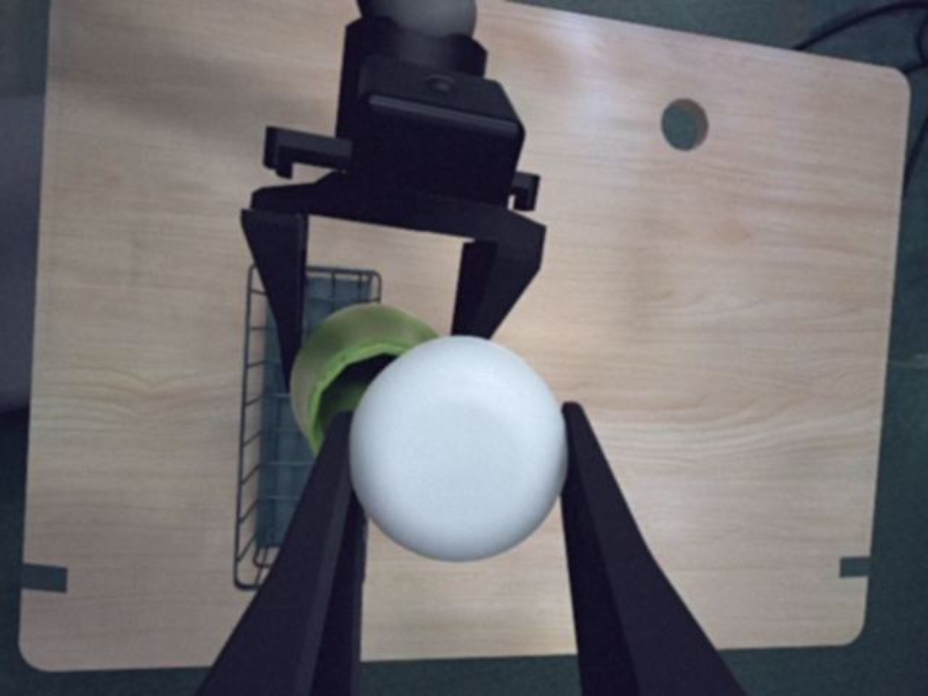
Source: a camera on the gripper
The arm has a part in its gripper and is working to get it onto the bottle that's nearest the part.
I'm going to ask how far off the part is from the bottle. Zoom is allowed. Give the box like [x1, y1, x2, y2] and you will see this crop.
[200, 156, 740, 696]
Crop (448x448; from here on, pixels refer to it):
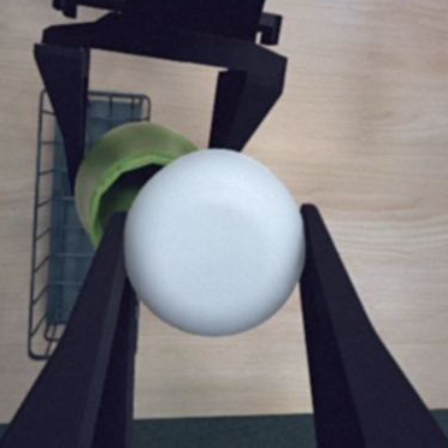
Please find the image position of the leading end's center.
[215, 227]
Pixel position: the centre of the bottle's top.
[155, 223]
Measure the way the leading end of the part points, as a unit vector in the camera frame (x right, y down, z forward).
[-0.01, -0.08, 1.00]
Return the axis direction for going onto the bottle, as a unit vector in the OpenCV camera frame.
[-0.18, -0.04, 0.98]
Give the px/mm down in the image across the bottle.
3.5
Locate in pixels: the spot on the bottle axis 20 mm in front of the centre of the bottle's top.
[160, 237]
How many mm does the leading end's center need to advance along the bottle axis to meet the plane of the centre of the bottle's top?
Hard to tell from nearly end-on: probably 2 to 18 mm. A look from the side would settle it.
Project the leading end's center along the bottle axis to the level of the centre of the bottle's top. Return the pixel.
[209, 222]
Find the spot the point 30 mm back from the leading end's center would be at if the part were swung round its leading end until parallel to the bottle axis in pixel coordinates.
[239, 251]
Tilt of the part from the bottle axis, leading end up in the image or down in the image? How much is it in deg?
up, 2°
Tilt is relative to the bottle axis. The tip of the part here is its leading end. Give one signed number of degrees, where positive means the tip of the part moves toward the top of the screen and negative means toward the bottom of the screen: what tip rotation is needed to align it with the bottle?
-2
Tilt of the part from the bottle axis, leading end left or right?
right
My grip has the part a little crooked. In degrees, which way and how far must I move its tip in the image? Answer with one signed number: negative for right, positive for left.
10°
